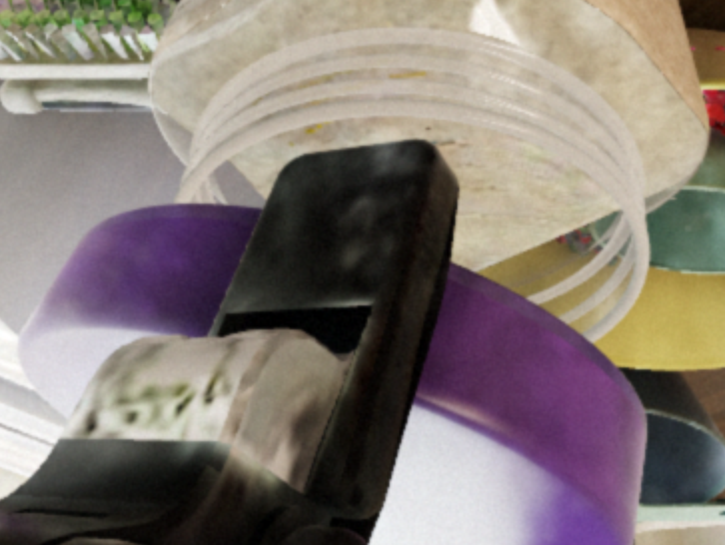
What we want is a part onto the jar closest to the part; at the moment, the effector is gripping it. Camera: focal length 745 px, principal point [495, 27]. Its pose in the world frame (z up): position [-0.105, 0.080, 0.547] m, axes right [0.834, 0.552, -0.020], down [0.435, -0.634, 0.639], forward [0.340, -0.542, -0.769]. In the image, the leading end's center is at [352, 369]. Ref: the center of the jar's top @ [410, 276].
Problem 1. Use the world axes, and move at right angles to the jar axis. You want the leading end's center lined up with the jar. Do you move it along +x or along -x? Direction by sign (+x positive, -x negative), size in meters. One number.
0.0067
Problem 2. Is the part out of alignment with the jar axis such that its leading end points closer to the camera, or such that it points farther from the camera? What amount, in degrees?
6° closer
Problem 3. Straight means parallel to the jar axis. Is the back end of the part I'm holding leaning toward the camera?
No.
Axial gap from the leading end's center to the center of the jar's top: 0.0176 m
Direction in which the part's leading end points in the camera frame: [0.23, -0.68, 0.70]
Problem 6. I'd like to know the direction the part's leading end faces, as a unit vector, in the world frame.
[0.13, 0.18, -0.98]
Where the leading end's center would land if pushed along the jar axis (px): [368, 273]
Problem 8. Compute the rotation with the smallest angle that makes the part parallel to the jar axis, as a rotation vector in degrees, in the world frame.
[-10, 8, 0]
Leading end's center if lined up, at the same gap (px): [399, 372]
